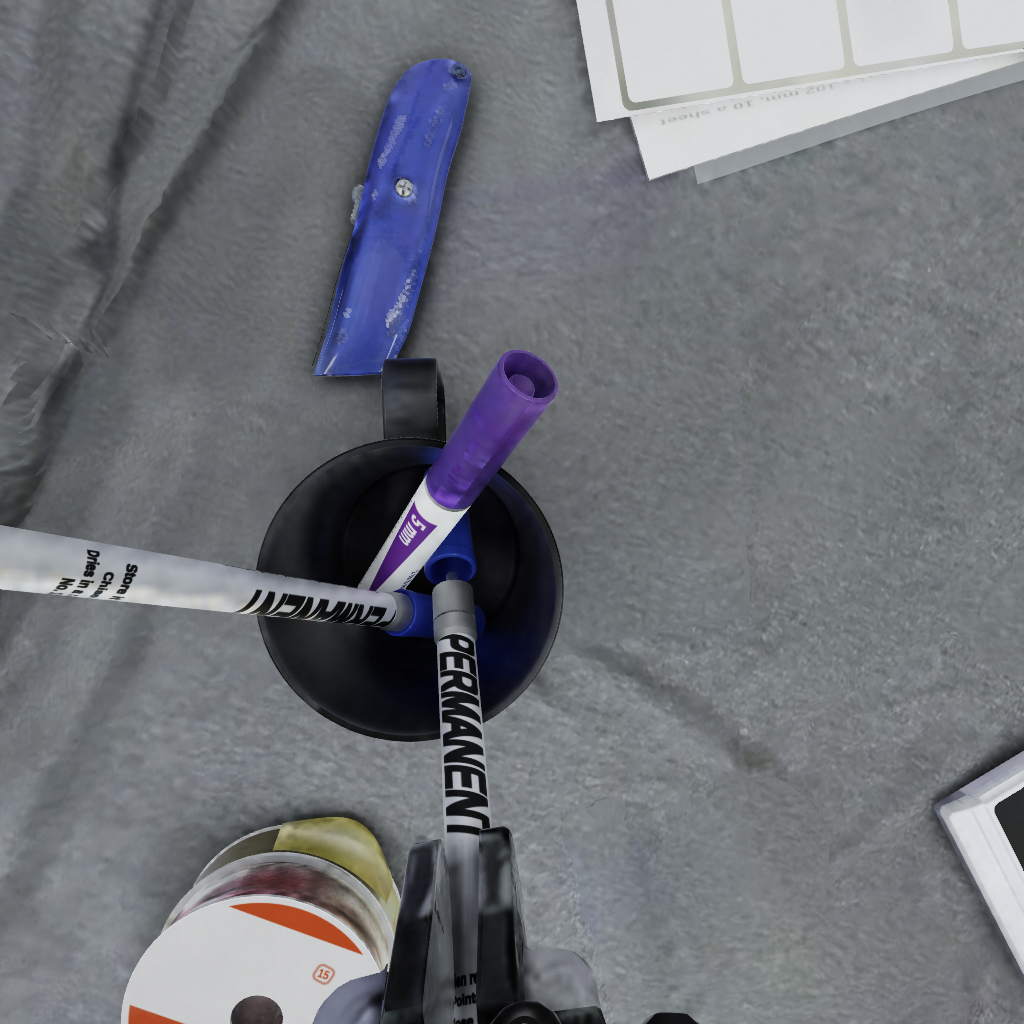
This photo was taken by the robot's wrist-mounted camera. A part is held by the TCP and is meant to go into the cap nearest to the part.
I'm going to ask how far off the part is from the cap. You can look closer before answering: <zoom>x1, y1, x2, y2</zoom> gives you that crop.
<zoom>380, 520, 530, 670</zoom>
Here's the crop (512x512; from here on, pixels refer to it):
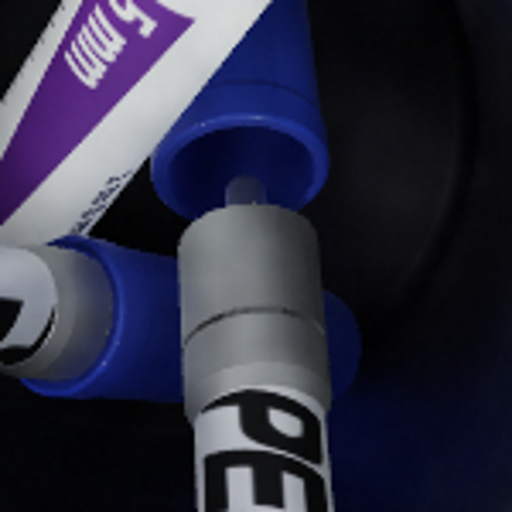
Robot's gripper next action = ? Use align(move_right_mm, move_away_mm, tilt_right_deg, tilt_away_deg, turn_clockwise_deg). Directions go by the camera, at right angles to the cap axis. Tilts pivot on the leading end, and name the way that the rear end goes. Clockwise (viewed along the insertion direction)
align(-0.2, -0.1, 1, -1, 0)
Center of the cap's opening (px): (241, 173)
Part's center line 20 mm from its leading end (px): (255, 357)
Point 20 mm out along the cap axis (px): (254, 348)
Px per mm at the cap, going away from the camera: 6.7
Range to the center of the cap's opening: 19.2 cm
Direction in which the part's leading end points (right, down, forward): [-0.12, -0.72, 0.69]
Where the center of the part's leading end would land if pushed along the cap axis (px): (244, 174)
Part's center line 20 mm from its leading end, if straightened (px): (257, 354)
